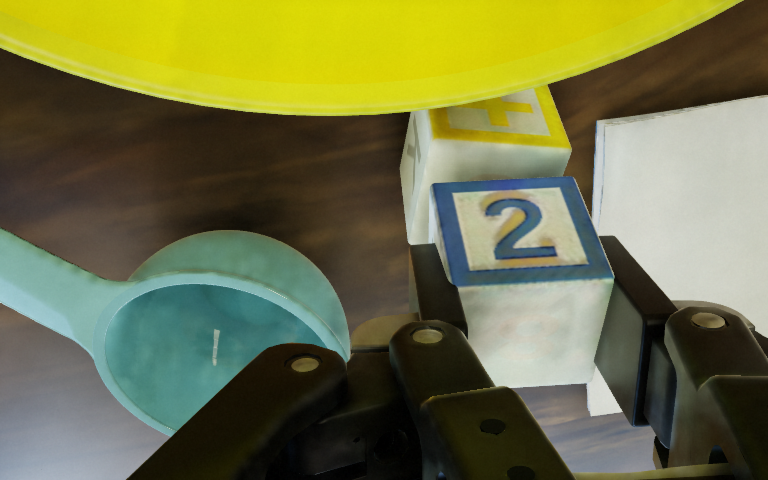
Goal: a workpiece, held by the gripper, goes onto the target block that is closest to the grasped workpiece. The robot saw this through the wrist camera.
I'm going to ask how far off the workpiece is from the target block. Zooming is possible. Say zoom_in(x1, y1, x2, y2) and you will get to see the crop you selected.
zoom_in(310, 40, 680, 410)
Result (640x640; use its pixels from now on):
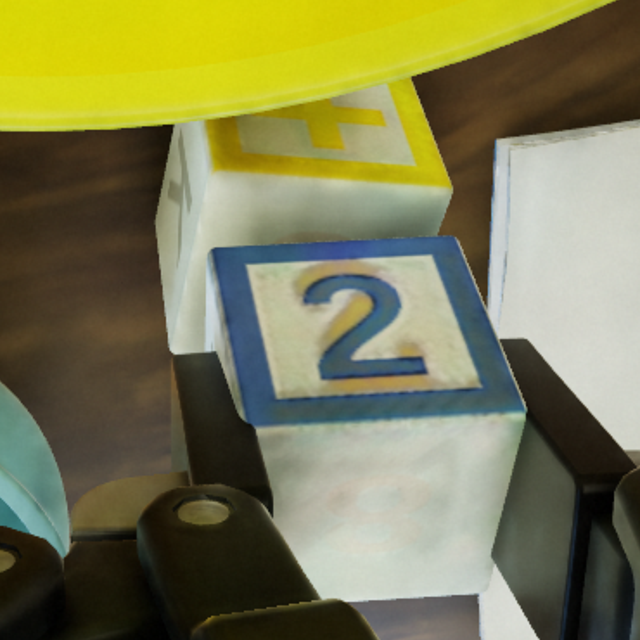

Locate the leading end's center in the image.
(323,332)

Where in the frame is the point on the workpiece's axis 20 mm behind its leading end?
(353,449)

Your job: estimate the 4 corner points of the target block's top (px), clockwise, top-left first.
(208,168), (458,188), (392,371), (168,358)

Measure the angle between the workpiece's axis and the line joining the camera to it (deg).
43

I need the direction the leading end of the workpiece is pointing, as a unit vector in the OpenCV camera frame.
[-0.07, -0.67, 0.74]

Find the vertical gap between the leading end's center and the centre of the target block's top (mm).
2.8

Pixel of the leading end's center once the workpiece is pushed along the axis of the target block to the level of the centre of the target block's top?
(320,317)

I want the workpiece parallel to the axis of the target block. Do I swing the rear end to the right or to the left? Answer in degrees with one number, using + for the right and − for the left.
-1

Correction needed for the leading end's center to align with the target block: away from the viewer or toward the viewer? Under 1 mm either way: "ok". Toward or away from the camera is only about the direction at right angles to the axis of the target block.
Toward

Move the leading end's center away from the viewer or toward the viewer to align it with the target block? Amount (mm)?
7.0 mm toward

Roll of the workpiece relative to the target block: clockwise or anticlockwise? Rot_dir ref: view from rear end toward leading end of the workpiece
Anticlockwise

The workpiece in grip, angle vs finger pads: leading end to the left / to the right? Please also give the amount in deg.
0°

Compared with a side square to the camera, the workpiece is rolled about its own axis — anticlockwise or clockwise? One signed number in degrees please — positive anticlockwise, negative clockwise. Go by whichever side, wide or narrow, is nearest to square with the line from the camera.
-14
